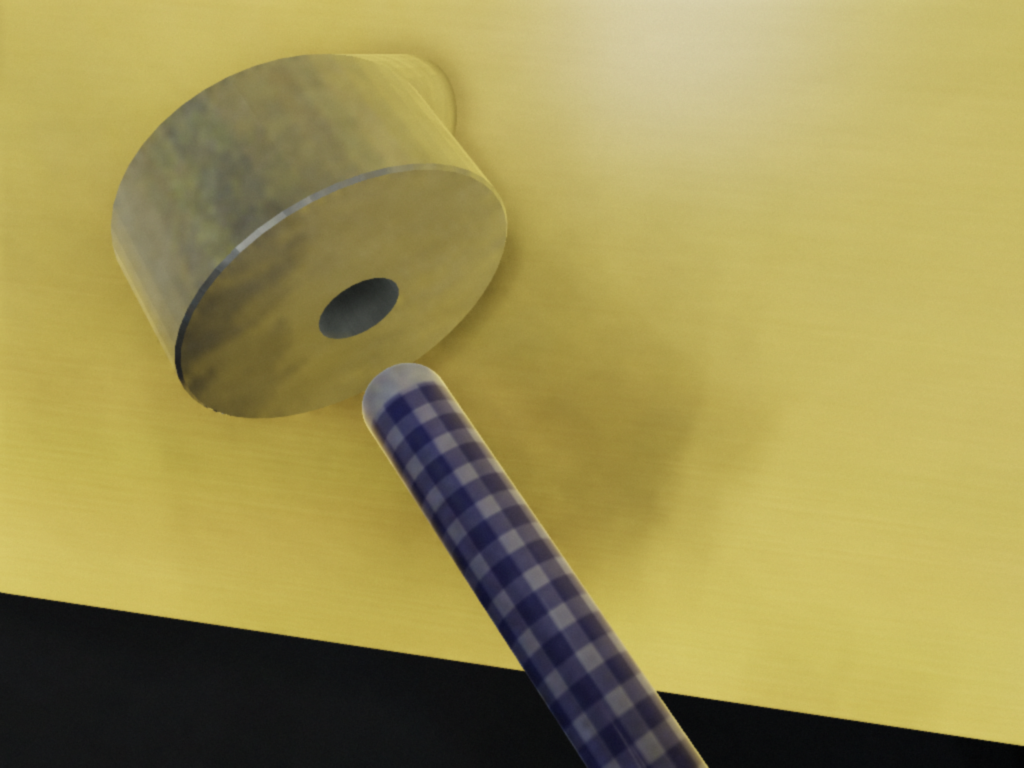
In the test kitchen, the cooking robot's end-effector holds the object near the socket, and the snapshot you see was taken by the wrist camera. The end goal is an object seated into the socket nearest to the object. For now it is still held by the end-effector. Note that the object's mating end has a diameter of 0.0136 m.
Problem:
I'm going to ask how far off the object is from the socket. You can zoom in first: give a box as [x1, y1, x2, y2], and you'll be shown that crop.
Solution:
[150, 160, 570, 580]
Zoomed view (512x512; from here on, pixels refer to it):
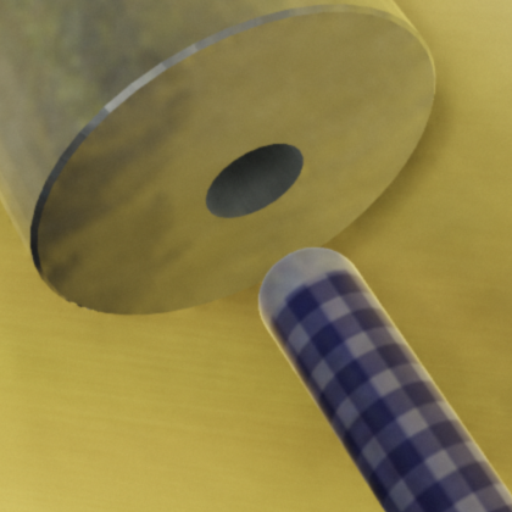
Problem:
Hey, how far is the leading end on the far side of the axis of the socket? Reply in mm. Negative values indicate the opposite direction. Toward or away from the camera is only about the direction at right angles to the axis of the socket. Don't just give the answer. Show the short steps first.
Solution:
Leading end at [290, 264], socket at [255, 181]
Gap along the axis ≈ 12.2 mm
Pushed straight in, it lands at [246, 196]
Its miss has a component of 7.1 px to the far side
Scale that way ≈ 3.79 px/mm
Offset = 7.1 / 3.79 = 1.9 mm
=> +1.9
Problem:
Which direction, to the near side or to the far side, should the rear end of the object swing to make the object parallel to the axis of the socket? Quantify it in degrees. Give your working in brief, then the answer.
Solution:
If it were straight, the object would be seen about 65° from end-on
It's seen about 56° from end-on
Its rear end leans 65 - 56 = 9° to the near side, so its leading end points to the far side
=> Far side, 9 degrees
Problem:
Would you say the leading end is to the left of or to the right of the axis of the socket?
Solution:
Left
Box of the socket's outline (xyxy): [205, 143, 303, 218]
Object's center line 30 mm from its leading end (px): [407, 445]
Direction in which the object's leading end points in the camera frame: [-0.53, -0.70, 0.48]
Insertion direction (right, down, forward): [-0.55, -0.77, 0.33]
